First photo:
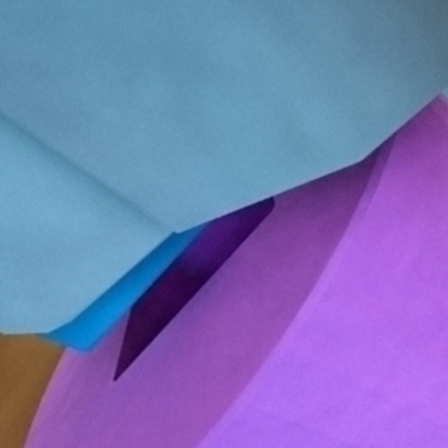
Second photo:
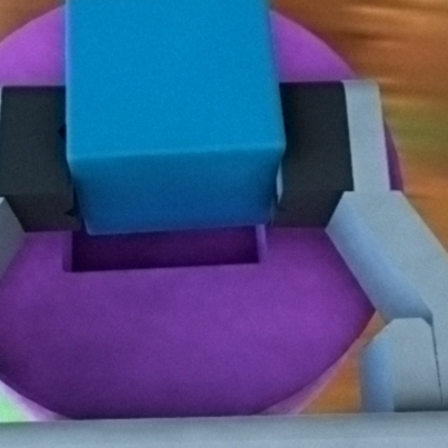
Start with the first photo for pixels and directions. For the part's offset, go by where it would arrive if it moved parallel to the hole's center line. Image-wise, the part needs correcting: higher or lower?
Higher

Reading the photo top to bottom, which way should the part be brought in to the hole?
Toward the top

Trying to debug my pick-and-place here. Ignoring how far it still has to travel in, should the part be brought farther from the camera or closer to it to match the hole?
Closer
